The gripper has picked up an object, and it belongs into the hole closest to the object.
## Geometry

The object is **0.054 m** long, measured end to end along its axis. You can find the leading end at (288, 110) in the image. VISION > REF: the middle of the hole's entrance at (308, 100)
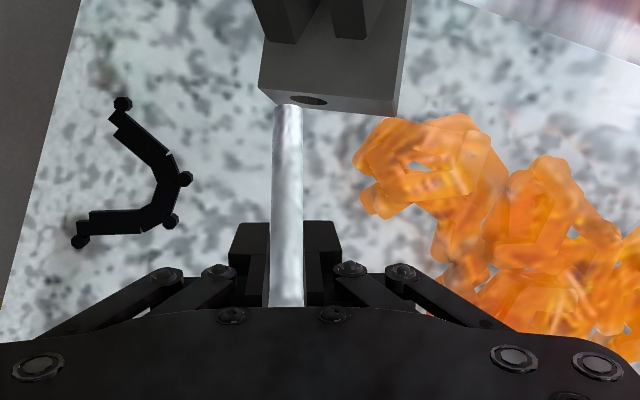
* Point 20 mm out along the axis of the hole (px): (297, 174)
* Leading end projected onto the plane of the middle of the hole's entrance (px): (289, 98)
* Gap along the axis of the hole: 3.5 mm
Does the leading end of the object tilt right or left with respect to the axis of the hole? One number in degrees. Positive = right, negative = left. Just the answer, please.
-7.0
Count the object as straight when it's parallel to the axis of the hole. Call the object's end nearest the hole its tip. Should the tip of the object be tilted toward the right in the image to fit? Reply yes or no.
yes
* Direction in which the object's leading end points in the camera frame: [-0.01, -0.95, 0.30]
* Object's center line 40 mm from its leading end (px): (286, 258)
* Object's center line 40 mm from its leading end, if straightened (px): (266, 260)
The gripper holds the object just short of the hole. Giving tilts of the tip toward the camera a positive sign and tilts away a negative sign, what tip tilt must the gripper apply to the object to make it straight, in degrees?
+16.5°
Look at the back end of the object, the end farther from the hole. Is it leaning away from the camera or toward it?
Toward it
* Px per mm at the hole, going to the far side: 0.8
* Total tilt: 17.9°
